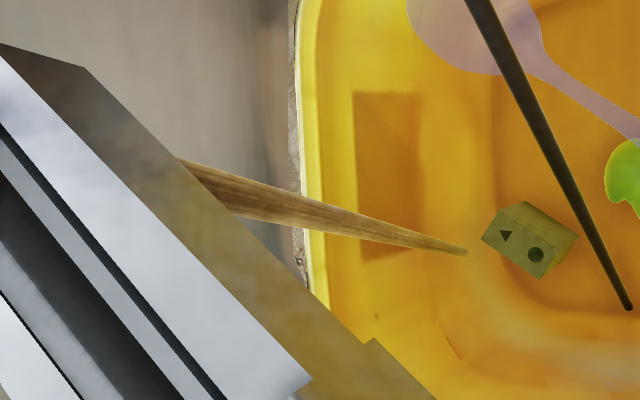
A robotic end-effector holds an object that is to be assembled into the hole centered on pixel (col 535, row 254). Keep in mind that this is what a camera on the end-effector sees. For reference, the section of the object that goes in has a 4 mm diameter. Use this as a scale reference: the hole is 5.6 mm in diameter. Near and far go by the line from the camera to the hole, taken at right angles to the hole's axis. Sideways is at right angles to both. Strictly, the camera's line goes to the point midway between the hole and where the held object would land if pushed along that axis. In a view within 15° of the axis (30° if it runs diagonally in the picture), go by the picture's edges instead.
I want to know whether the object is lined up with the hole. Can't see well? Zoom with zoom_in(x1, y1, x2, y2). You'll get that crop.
zoom_in(420, 160, 600, 340)
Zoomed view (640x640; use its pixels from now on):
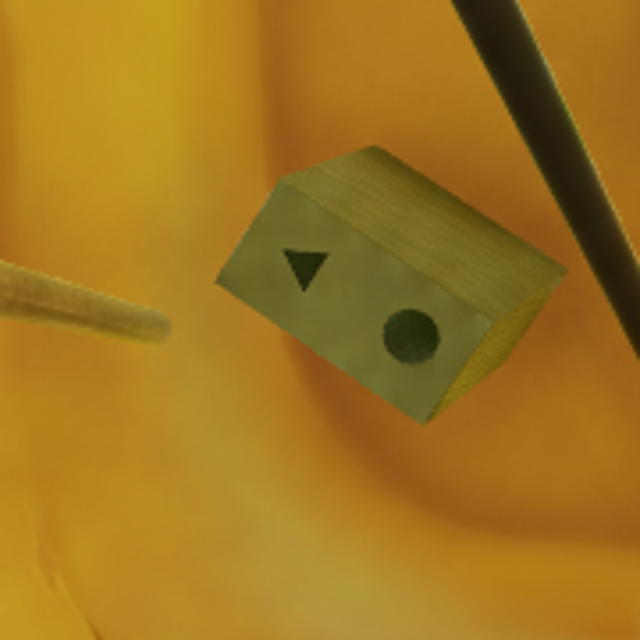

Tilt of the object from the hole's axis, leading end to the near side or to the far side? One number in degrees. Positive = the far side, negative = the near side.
+10

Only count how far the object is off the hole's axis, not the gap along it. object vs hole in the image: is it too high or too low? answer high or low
high

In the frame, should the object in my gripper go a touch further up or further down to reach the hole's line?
down

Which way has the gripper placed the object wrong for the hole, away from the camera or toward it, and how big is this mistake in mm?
Away from the camera, 16 mm.

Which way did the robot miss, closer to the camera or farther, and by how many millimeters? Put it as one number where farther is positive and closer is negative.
+16 mm

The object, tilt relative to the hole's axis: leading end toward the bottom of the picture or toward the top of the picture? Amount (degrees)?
Down, 8°

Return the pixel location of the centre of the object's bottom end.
(157, 329)

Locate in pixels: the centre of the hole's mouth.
(411, 336)

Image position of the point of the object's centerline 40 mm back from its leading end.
(40, 299)

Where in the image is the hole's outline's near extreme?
(436, 323)

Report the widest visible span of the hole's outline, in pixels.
59 px

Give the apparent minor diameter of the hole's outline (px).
54 px

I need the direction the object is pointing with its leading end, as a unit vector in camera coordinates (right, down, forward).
[0.42, 0.13, 0.90]

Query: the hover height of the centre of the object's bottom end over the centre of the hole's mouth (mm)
18 mm

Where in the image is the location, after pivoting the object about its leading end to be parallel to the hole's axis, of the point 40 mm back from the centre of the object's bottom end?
(6, 399)

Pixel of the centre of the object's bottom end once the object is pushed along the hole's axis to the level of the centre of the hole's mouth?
(212, 303)

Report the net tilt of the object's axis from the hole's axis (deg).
13°
